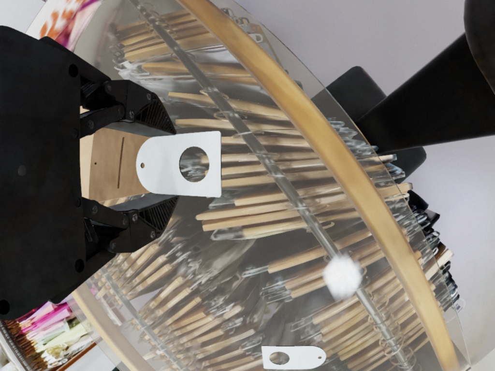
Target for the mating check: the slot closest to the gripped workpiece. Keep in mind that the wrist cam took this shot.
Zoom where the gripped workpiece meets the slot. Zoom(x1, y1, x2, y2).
zoom(110, 60, 300, 250)
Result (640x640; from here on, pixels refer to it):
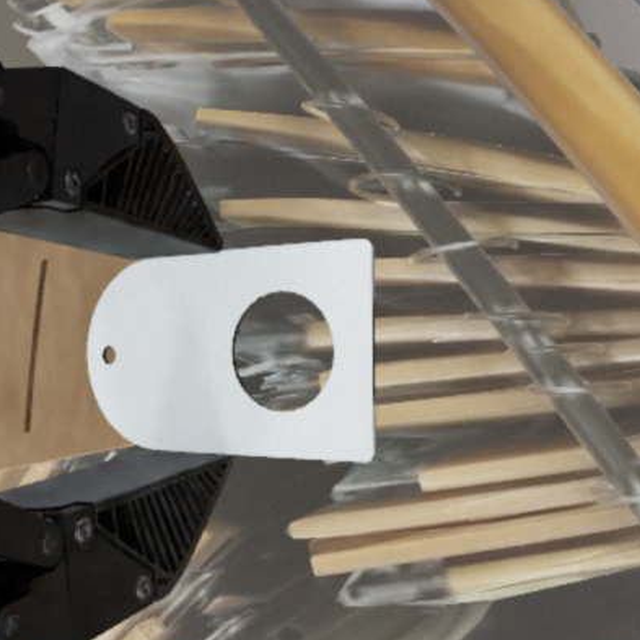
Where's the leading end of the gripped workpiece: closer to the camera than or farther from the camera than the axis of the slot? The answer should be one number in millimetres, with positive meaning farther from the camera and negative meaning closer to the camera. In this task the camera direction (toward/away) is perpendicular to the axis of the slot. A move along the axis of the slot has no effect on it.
0
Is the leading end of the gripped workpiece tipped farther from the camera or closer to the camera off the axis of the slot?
Farther
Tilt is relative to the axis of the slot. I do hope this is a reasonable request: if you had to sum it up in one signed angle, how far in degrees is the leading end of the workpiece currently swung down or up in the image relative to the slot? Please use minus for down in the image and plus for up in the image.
-8°
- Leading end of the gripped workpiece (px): [88, 355]
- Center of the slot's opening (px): [34, 346]
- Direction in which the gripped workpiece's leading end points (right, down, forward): [-0.95, -0.03, 0.32]
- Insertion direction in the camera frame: [-0.97, -0.18, 0.19]
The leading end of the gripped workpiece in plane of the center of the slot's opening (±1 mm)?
No
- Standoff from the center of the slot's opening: 22 mm
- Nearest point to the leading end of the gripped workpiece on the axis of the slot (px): [89, 356]
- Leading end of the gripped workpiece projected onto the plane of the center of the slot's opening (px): [33, 345]
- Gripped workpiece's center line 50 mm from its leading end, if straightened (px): [241, 383]
